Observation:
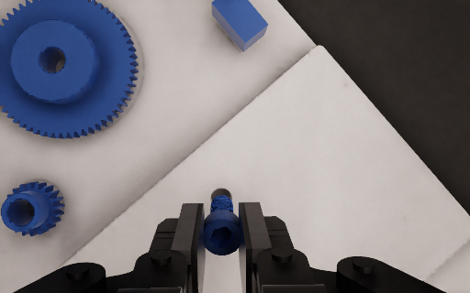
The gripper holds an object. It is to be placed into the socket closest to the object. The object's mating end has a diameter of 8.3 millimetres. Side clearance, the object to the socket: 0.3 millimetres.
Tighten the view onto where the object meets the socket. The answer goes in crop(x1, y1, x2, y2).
crop(180, 160, 280, 260)
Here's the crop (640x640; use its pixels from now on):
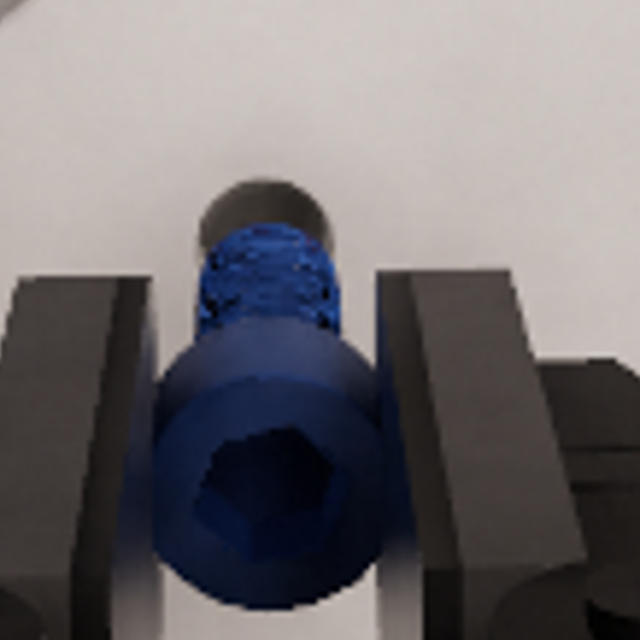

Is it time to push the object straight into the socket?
Not yet. Tilt the object's back end 16 deg toward the top of the picture, pivoting on its leading end. Then guide it straight in.
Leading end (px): (268, 286)
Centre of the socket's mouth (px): (264, 247)
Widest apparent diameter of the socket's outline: 138 px
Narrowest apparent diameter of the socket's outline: 135 px
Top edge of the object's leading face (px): (268, 219)
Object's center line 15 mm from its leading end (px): (265, 390)
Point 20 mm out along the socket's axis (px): (267, 278)
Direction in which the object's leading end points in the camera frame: [-0.02, -0.25, 0.97]
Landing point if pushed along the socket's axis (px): (264, 250)
